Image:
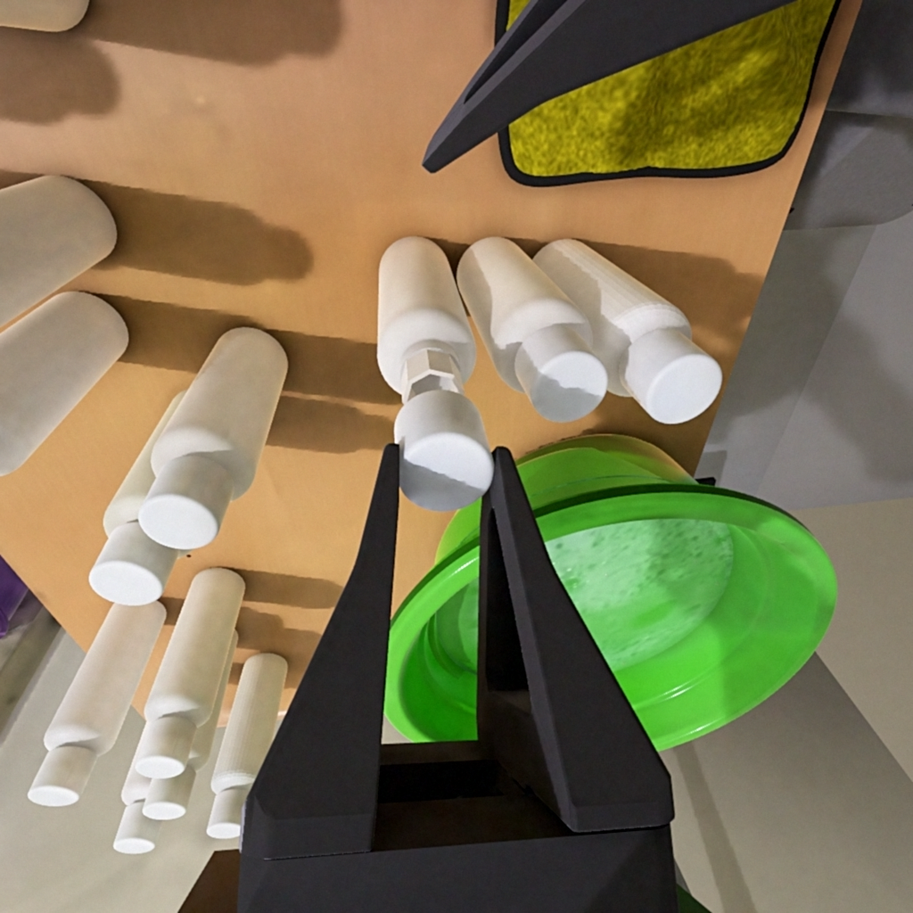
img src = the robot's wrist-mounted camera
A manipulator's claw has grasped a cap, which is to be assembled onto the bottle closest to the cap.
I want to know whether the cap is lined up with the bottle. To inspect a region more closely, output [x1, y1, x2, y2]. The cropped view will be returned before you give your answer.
[310, 300, 530, 520]
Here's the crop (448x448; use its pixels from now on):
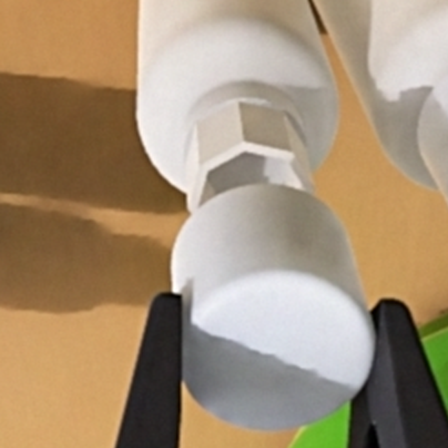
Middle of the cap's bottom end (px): (262, 261)
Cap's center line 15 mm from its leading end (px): (272, 323)
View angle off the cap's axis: 32°
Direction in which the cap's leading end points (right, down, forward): [-0.12, -0.58, 0.81]
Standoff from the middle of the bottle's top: 19.8 mm
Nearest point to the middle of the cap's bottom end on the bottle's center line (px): (263, 271)
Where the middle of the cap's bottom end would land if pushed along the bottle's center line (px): (251, 190)
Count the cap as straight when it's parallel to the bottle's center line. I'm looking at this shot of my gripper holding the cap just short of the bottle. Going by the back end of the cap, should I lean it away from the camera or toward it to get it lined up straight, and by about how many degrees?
Away from the camera, 2°
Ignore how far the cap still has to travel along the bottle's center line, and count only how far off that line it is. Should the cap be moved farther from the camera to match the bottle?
Yes
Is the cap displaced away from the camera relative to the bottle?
No
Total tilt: 2°
